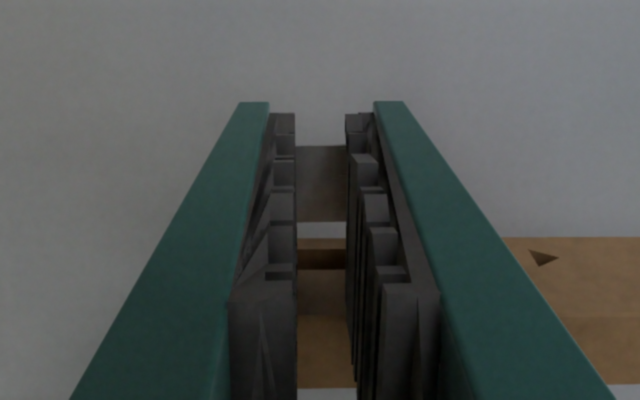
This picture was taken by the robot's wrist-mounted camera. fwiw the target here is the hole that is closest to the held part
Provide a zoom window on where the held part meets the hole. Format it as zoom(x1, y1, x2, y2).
zoom(210, 60, 440, 290)
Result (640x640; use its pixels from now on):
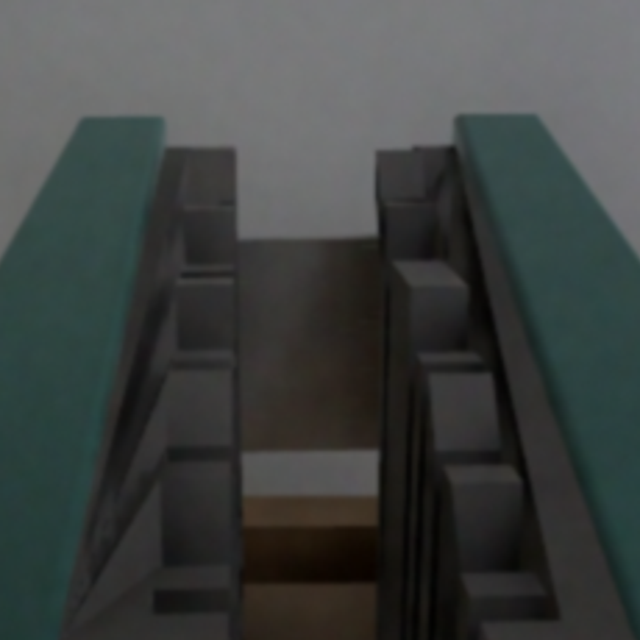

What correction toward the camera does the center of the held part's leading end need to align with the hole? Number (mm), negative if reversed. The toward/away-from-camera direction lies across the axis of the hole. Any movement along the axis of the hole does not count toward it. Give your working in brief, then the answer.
Leading end at (300,423), hole at (300,554)
Gap along the axis ≈ 7.1 mm
Pushed straight in, it lands at (299,531)
Its miss has a component of 22.7 px away from the camera
Scale that way ≈ 9.94 px/mm
Offset = 22.7 / 9.94 = 2.3 mm
=> 2.3

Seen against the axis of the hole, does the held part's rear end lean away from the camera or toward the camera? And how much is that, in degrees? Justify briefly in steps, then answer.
Leading end at (300,423)
10 mm back along its center line: (300,271)
If it were straight, that would be at (302,257)
The difference has a component of 12.5 px toward the camera
At about 7.95 px/mm, that's 12.5 / 7.95 = 1.6 mm
Its rear end leans asin(1.6 / 10) = 9° that way, so its leading end points away from the camera
=> toward, 9°

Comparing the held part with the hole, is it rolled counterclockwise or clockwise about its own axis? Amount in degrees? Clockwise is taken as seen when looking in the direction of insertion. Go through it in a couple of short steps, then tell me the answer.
Across its leading end, its midline runs from (219,425) to (381,422)
Matched to the hole, that would run from (219,425) to (381,422)
So it's rolled about 0°
=> 0°

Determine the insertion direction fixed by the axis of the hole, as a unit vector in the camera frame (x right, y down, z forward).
[-0.01, 0.88, 0.48]

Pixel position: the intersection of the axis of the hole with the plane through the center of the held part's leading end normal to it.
(302,445)
